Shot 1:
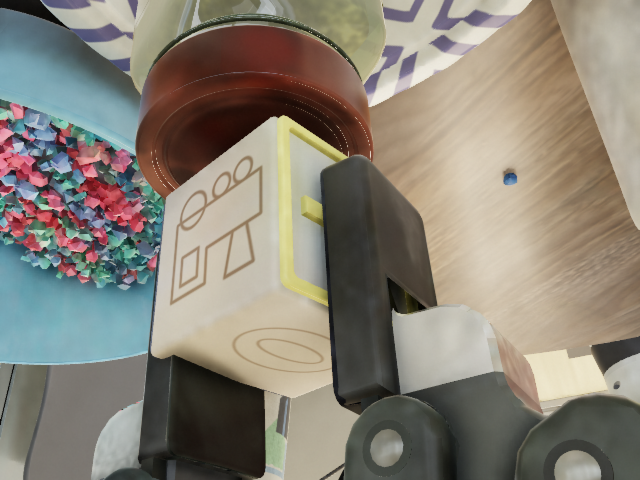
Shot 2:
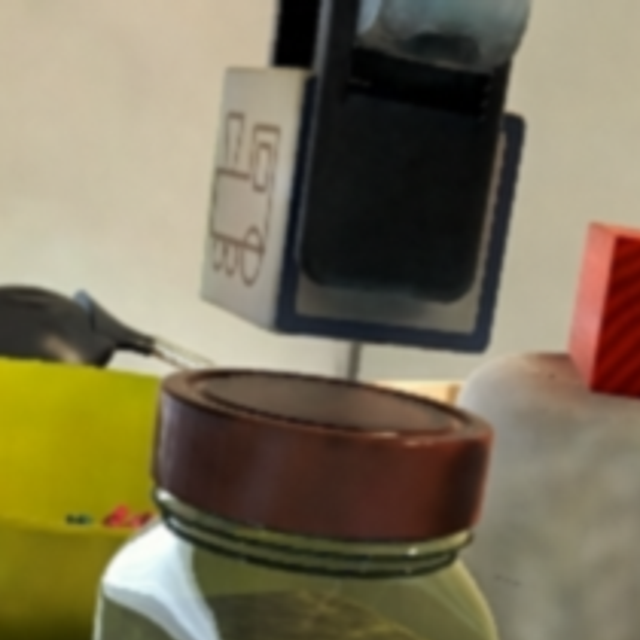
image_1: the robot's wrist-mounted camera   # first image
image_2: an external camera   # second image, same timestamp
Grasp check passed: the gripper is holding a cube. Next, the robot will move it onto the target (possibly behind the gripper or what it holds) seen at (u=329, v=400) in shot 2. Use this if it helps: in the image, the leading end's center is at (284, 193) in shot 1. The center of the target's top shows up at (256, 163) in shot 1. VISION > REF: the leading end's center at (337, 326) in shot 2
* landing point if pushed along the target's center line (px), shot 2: (328, 393)

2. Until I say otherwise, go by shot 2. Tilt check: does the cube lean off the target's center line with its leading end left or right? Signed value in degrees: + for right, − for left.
-1
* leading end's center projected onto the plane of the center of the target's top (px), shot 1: (283, 155)
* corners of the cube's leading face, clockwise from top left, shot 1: (162, 196), (279, 107), (403, 191), (287, 257)

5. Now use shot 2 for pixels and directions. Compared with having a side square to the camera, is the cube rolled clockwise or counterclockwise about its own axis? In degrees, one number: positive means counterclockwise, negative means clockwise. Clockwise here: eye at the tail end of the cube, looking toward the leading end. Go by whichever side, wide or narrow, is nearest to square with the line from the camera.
+24
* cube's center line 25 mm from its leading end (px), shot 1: (287, 323)

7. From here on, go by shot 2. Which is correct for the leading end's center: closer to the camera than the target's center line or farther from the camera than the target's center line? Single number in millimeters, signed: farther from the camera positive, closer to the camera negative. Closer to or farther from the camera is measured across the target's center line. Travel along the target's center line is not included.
+5.5

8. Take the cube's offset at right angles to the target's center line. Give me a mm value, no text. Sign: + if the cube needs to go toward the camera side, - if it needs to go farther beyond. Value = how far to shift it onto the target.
5.5
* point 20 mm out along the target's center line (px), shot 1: (254, 254)

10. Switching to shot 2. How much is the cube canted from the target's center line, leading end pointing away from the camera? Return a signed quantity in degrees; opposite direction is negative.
-1

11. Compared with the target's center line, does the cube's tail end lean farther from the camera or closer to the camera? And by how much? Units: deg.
farther, 1°
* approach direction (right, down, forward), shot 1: [-0.04, -0.83, 0.55]
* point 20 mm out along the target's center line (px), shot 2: (350, 243)

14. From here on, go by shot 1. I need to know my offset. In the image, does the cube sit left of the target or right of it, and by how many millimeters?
Right of it, 5.0 mm

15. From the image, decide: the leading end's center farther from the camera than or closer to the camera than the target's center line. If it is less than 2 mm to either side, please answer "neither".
closer

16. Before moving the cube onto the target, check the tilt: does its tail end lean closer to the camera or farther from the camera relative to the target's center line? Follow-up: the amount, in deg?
0°

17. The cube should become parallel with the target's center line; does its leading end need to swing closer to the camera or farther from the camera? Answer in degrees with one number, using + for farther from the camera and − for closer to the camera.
0
